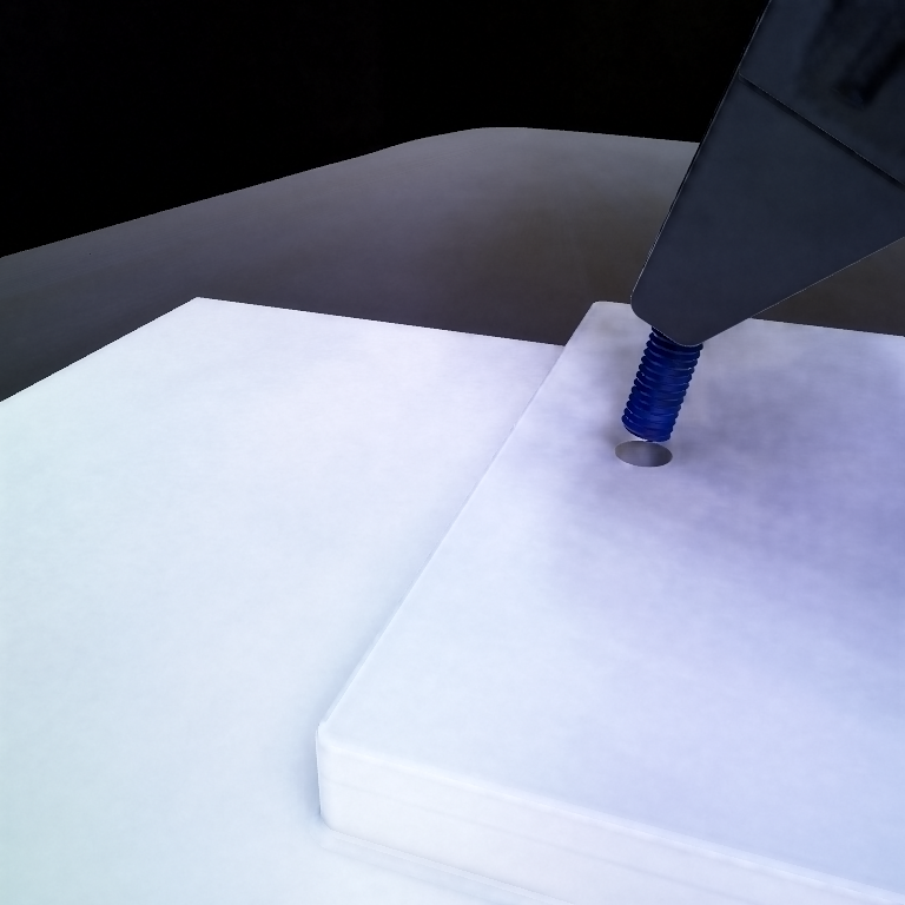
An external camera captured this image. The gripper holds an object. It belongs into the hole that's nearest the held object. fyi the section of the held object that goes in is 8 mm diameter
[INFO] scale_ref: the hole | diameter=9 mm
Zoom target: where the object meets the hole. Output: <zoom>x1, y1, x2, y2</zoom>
<zoom>590, 310, 780, 500</zoom>
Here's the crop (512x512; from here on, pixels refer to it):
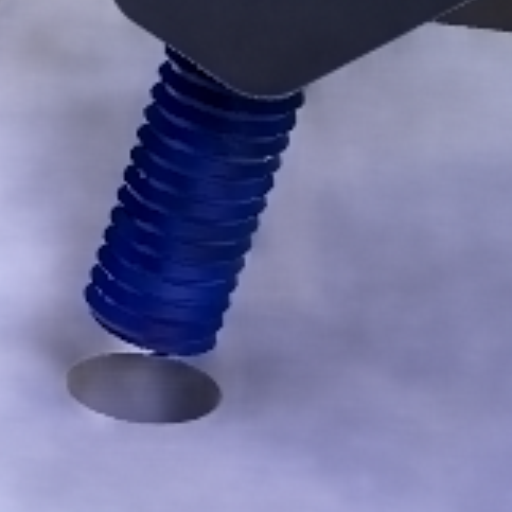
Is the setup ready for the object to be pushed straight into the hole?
No. Swing the object's rear end 11° left, pivoting on its lower end. Move the object 3 mm away from the camera. Then push it straight in.
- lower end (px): (148, 320)
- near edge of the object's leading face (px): (144, 351)
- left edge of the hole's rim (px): (67, 376)
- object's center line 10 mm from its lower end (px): (201, 167)
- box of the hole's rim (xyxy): [67, 351, 220, 421]
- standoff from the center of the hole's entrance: 6 mm
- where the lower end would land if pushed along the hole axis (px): (137, 407)
